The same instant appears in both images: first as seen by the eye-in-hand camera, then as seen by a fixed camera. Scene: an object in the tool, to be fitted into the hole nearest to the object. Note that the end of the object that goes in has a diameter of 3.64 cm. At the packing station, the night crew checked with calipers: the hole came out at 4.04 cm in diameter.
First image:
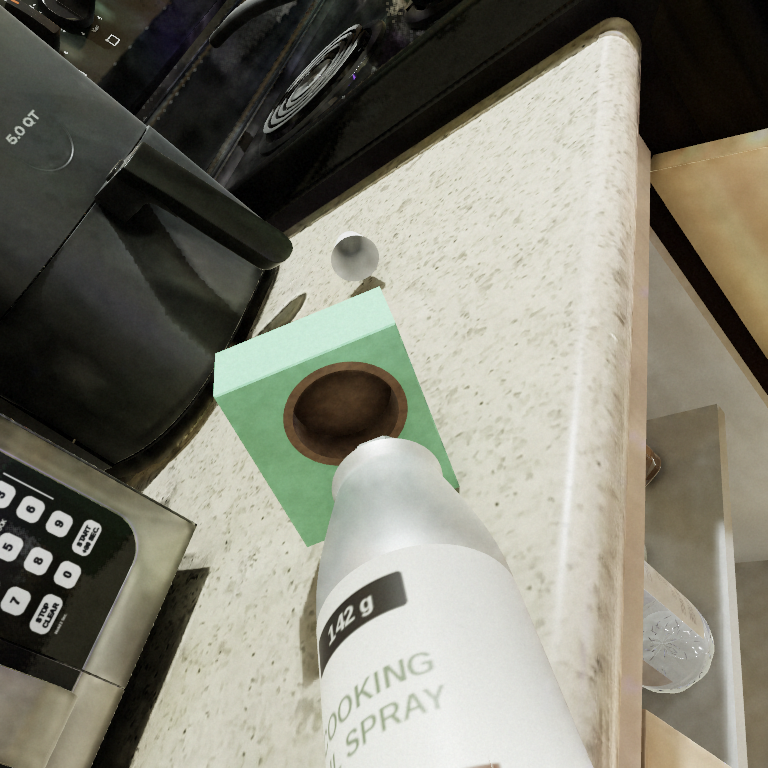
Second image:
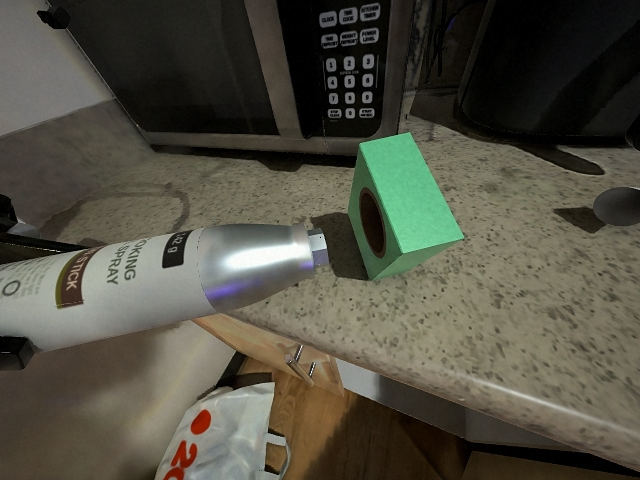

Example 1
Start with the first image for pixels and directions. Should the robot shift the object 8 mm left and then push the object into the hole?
No. Tilt the object's rear end 3° to the far side, pivoting on its leading end. Then make that move, and guide it straight in.
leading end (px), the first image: [382, 466]
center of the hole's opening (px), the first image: [346, 416]
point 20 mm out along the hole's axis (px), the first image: [354, 448]
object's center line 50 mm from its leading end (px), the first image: [408, 574]
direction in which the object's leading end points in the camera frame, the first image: [-0.14, -0.49, 0.86]
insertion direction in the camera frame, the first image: [-0.18, -0.53, 0.83]
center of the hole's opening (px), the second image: [371, 223]
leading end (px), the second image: [324, 246]
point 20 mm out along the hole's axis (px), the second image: [341, 230]
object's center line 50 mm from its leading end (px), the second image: [246, 262]
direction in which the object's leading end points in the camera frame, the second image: [0.98, -0.19, 0.09]
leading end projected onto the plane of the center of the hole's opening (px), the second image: [374, 234]
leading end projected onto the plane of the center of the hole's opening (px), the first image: [366, 410]
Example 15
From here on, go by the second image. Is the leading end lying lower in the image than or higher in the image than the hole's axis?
lower
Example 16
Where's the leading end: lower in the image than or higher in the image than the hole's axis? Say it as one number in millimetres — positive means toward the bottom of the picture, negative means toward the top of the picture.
8
